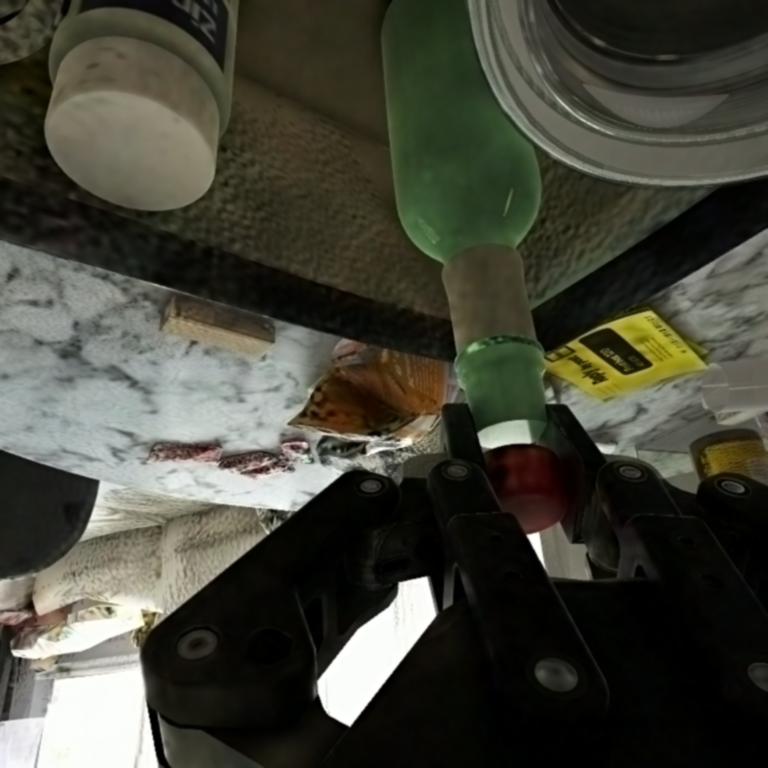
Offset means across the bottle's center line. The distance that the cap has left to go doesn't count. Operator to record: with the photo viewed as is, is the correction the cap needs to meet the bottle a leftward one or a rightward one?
Rightward
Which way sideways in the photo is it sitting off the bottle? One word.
left
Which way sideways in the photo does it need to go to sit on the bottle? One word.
right
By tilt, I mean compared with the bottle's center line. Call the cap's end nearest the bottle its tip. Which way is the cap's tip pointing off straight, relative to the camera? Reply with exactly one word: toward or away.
away
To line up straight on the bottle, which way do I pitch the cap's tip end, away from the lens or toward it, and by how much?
Toward the lens, 15°
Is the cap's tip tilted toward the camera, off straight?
No.
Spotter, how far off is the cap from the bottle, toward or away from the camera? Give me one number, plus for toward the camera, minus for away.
+9 mm
